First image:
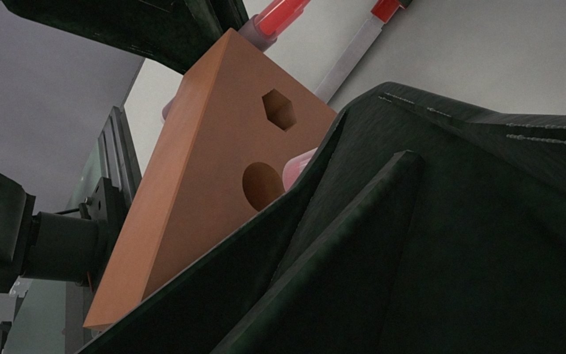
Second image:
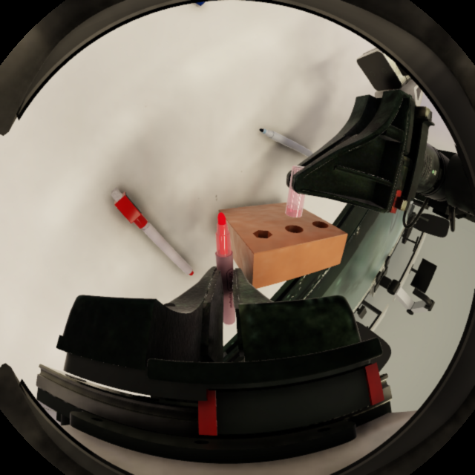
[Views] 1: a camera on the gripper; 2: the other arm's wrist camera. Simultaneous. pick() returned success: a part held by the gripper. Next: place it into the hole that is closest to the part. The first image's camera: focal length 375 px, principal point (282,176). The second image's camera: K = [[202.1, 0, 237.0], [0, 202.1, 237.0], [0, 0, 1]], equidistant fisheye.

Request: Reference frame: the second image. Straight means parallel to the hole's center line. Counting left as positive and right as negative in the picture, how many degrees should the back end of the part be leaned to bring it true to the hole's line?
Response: 3.5°
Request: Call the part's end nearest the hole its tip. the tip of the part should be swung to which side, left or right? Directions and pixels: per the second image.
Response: right
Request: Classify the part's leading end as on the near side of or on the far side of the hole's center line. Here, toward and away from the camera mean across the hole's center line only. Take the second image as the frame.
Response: Far side
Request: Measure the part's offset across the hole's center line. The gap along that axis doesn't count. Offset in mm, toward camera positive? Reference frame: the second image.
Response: -3 mm
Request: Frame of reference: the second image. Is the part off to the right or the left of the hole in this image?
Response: The left
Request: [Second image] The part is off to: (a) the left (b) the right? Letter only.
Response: a
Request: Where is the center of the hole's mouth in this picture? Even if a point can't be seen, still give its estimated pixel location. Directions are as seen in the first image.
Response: (264,188)
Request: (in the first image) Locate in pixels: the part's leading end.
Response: (302,183)
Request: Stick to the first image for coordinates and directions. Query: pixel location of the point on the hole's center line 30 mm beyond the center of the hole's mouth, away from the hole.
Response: (350,148)
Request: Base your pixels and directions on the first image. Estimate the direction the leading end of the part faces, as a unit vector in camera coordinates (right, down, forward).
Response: [-0.64, 0.27, 0.72]
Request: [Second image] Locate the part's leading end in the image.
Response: (293,214)
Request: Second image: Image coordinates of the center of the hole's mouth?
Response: (294,228)
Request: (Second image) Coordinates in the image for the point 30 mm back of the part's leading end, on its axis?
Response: (299,178)
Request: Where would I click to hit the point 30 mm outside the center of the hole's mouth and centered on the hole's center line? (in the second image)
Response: (297,193)
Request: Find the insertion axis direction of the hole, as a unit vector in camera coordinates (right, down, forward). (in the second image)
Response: [0.01, 0.89, 0.45]
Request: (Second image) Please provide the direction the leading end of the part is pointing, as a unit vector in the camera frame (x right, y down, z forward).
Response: [-0.06, 0.89, 0.45]
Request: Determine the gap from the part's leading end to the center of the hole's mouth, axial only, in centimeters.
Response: 1.1 cm
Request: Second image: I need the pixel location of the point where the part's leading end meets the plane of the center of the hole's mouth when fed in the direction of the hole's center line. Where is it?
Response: (292,227)
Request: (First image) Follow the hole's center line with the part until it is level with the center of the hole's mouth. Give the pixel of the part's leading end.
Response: (274,195)
